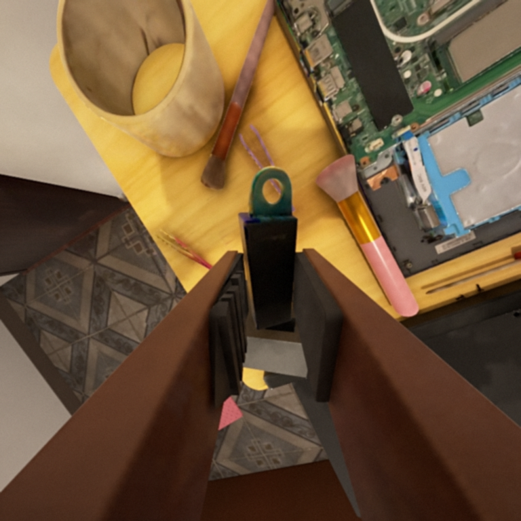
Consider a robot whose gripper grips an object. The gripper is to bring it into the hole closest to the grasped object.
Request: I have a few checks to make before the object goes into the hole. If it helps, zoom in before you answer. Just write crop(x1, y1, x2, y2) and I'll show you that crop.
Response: crop(140, 150, 350, 360)
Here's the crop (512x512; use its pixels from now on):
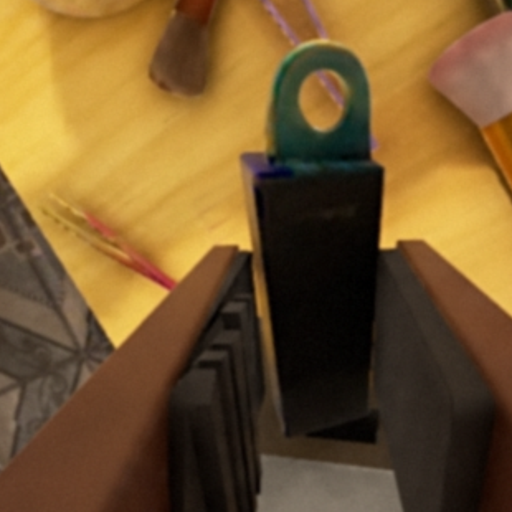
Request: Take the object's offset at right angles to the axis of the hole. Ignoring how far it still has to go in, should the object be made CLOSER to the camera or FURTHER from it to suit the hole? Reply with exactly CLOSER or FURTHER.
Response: FURTHER
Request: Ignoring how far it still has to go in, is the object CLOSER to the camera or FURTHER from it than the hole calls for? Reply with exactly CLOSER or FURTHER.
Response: CLOSER
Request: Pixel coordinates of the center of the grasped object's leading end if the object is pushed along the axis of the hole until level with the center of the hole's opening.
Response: (322, 445)
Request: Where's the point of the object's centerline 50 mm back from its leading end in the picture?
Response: (317, 185)
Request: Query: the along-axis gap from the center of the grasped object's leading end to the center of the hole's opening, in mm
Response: 12.2 mm
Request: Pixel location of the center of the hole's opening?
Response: (338, 422)
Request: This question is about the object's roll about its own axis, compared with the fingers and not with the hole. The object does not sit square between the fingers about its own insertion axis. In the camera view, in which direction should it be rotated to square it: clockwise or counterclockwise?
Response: Clockwise
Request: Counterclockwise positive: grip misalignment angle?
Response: +18°
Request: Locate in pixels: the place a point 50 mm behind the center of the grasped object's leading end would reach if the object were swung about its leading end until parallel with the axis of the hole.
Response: (314, 184)
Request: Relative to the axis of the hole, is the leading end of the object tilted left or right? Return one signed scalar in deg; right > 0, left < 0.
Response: 0
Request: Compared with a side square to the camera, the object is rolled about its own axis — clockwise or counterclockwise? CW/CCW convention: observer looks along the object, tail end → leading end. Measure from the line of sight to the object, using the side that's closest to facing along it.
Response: counterclockwise
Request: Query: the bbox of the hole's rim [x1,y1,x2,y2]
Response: [296, 401, 379, 445]
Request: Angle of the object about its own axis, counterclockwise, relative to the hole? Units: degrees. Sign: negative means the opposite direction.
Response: 26
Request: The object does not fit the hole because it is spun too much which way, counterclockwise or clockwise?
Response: counterclockwise
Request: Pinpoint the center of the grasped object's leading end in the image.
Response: (321, 410)
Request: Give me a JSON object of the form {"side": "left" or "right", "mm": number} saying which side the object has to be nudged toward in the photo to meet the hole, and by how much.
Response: {"side": "right", "mm": 3.9}
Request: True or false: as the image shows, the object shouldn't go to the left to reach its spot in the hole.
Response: True
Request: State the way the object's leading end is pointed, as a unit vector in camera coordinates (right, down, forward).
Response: [0.05, 0.83, 0.55]
